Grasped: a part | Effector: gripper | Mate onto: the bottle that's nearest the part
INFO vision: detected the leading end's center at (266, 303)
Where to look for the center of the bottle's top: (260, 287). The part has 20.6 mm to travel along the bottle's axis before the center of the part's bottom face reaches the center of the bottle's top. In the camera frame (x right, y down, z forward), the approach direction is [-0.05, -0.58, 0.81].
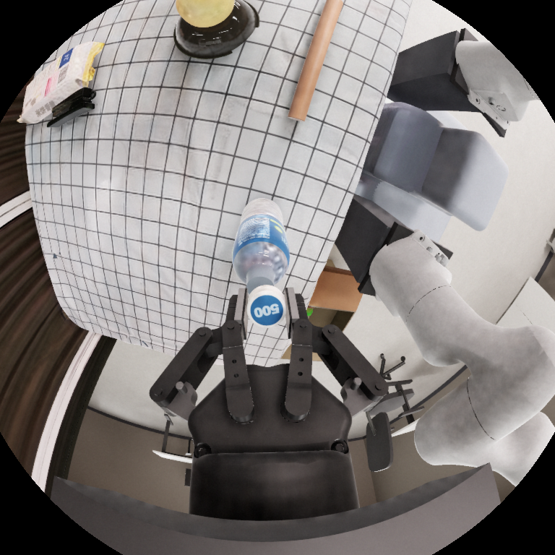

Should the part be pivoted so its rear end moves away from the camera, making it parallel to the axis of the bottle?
Yes
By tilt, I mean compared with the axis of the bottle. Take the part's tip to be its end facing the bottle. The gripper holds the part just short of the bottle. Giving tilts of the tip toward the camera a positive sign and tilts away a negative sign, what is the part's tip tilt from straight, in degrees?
-23°
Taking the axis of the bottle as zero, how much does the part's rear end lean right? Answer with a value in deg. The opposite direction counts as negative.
0
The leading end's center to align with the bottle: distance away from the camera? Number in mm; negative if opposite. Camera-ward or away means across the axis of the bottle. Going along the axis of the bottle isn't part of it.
0.2
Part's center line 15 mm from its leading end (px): (266, 309)
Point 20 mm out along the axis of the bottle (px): (260, 302)
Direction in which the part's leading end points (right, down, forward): [-0.06, -0.22, 0.97]
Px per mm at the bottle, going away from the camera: 0.9
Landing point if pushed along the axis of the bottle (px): (266, 287)
